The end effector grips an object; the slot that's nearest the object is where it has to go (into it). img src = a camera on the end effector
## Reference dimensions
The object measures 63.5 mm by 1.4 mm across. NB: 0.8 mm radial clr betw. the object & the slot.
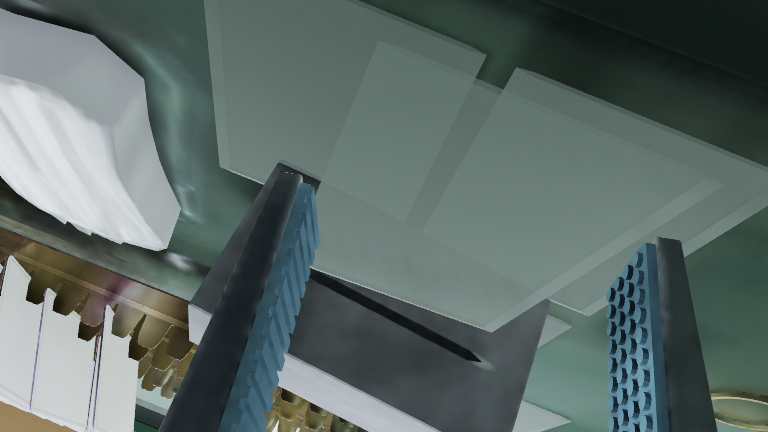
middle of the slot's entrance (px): (383,311)
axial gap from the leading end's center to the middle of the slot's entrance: 1.7 mm
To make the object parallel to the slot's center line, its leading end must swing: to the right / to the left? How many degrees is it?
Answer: right, 1 deg
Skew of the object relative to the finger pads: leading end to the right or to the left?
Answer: left
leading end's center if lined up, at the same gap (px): (385,309)
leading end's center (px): (392,297)
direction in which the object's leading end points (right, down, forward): [-0.29, 0.44, 0.85]
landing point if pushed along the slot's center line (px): (391,298)
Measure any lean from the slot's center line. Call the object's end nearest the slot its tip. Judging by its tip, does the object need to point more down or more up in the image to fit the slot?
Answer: up
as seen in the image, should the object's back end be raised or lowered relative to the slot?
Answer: it should be lowered.
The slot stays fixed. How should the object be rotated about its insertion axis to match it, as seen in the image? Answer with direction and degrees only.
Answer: clockwise 9 degrees
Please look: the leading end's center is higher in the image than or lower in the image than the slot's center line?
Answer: higher
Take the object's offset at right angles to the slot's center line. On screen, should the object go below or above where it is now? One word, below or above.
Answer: below
